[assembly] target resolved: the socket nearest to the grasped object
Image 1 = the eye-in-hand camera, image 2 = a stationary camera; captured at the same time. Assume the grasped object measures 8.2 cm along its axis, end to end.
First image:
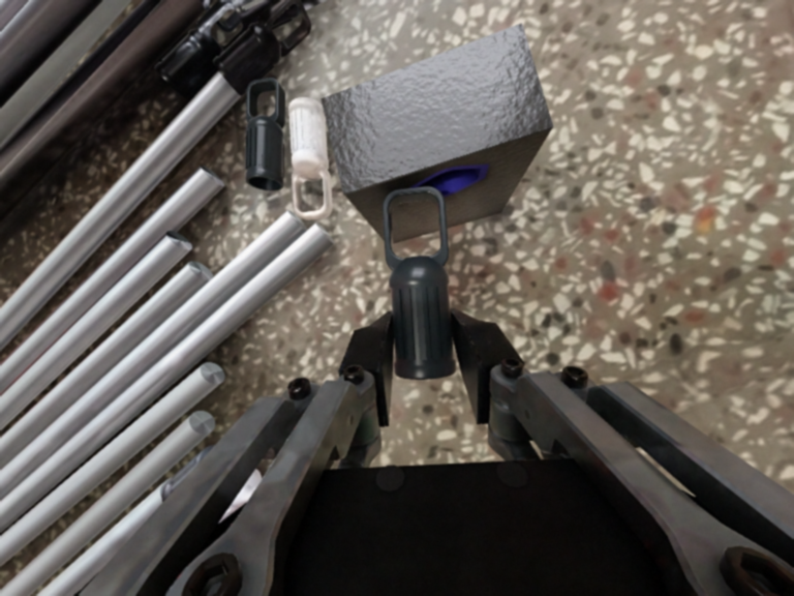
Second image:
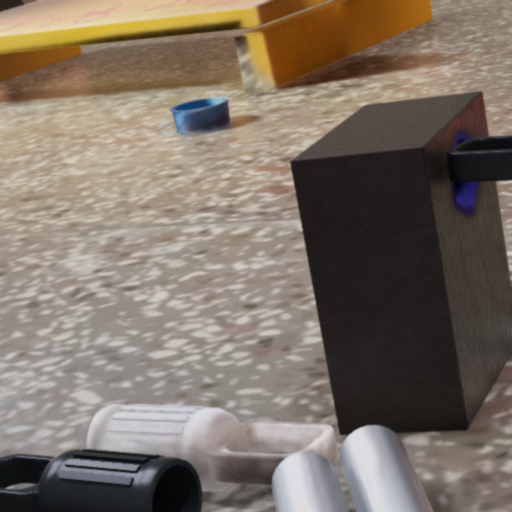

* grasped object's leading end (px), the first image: (412,191)
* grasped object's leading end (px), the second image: (456,159)
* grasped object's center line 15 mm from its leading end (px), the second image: (498,157)
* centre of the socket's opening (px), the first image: (446,184)
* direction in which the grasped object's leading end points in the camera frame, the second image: [-0.85, 0.01, 0.53]
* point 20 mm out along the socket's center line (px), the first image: (456,223)
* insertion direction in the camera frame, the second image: [-0.92, 0.08, 0.38]
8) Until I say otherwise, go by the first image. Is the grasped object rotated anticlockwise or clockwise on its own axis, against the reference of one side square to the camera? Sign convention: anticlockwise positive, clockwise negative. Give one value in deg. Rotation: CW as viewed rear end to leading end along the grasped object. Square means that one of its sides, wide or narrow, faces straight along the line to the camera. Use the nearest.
2
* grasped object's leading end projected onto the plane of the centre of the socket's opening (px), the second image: (449,160)
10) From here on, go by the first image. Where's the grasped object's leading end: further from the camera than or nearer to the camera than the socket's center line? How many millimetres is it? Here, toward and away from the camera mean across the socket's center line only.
nearer, 9.7 mm
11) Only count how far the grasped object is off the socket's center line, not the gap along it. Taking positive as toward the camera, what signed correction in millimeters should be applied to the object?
-9.7 mm
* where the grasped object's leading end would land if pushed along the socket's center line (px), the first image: (411,186)
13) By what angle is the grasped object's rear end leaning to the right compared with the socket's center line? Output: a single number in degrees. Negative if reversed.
-10
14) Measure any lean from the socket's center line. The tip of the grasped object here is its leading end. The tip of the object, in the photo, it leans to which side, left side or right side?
right
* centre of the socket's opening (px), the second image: (464,173)
